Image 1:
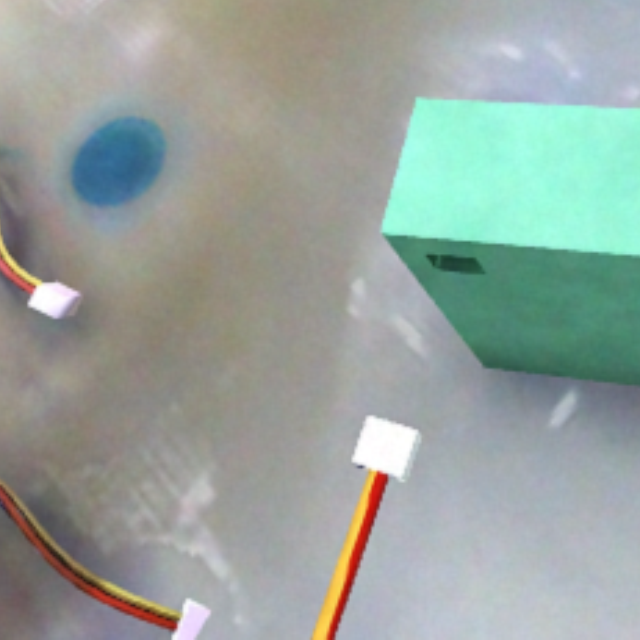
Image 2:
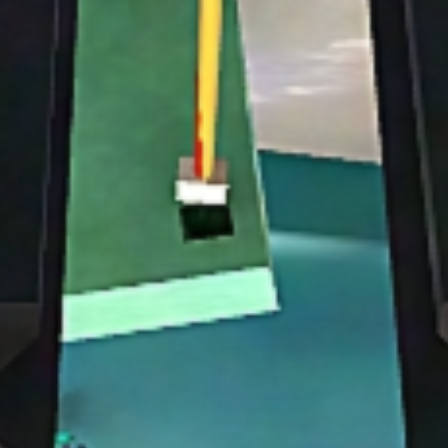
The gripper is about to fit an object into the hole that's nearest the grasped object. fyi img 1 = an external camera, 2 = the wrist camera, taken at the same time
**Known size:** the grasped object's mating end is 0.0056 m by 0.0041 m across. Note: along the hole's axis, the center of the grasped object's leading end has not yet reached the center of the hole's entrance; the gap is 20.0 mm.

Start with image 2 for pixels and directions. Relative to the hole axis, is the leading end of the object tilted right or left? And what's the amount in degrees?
left, 6°
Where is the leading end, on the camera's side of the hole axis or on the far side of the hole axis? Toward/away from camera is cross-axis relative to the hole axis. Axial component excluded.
camera's side
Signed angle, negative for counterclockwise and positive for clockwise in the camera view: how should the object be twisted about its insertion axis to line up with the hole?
-10°
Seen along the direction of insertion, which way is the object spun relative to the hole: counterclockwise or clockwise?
It's spun clockwise.
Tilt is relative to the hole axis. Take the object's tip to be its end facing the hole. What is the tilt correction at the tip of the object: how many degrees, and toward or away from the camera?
3° toward the camera
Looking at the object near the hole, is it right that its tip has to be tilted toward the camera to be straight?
Yes
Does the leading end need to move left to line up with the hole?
yes
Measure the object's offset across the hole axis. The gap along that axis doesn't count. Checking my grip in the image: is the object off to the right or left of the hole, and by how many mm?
Right, 0.6 mm
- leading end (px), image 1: (396, 425)
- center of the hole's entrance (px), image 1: (455, 264)
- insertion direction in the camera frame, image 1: [0.20, -0.84, 0.51]
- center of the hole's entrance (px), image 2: (206, 219)
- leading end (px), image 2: (202, 187)
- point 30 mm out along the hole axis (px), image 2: (180, 132)
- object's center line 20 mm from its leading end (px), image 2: (204, 127)
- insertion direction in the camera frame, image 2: [0.10, 0.52, 0.85]
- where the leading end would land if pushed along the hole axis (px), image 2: (218, 242)
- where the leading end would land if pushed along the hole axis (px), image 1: (438, 252)
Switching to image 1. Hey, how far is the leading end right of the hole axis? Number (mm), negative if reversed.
-2.3
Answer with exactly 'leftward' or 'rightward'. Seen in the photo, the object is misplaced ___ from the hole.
leftward
